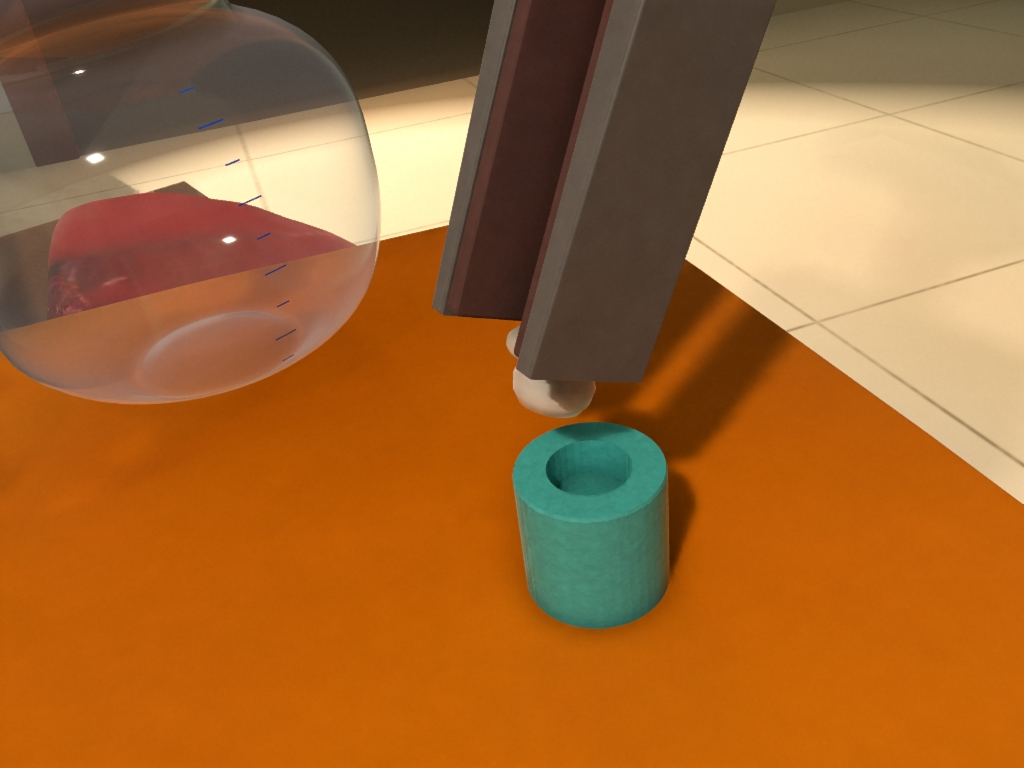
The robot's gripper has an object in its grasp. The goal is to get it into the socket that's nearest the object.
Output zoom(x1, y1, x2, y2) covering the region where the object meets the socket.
zoom(400, 340, 670, 610)
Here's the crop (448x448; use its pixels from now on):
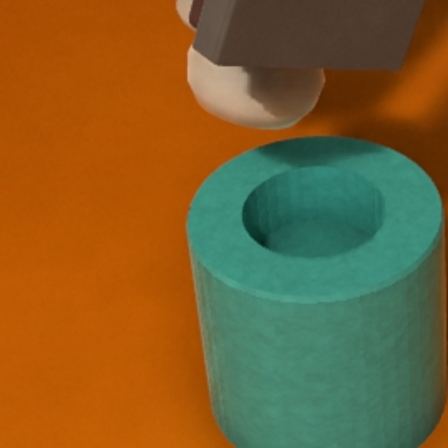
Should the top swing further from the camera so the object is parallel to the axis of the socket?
no
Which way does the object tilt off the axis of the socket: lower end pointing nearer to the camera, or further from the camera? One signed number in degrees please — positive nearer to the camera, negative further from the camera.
12
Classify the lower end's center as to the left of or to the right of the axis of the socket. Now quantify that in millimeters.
left, 5.4 mm
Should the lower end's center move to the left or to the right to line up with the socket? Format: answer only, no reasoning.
right
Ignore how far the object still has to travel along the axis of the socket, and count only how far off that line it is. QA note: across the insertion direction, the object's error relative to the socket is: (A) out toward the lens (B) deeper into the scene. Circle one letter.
B
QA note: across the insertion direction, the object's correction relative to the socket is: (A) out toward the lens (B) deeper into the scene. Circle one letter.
A
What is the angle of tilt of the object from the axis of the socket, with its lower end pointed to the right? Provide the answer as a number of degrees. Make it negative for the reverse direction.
-17
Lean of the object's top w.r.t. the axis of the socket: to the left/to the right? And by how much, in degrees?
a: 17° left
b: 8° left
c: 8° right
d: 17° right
d
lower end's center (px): x=247, y=106
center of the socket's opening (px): x=313, y=210
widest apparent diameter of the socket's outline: 145 px
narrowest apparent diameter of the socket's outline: 91 px
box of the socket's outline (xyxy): [241, 166, 386, 257]
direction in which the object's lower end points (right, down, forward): [-0.19, 0.91, 0.36]
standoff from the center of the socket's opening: 10.6 mm
